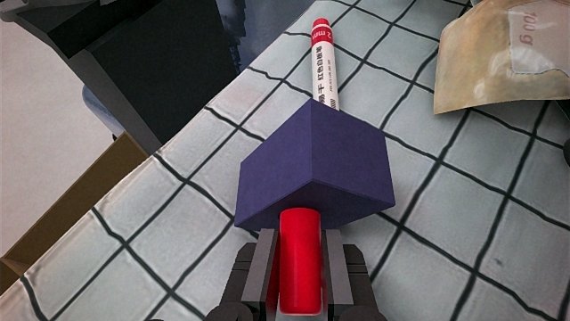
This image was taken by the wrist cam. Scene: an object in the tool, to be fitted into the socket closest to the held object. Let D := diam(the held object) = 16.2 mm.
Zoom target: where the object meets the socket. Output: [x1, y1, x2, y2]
[220, 140, 390, 310]
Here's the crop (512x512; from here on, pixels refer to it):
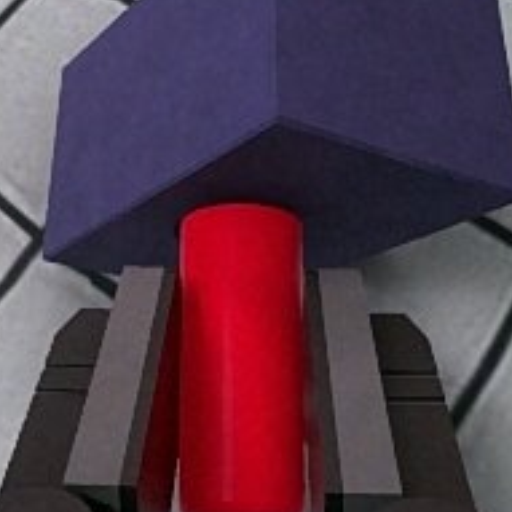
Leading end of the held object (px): (241, 224)
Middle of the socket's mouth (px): (239, 232)
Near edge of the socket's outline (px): (239, 208)
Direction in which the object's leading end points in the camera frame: [0.02, -0.87, 0.49]
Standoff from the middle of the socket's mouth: 1.3 mm
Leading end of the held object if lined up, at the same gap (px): (239, 241)
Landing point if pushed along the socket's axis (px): (241, 215)

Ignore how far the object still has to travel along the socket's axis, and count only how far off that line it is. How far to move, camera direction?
7.1 mm away from the camera.

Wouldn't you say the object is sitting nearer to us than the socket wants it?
Yes
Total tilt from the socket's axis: 0°
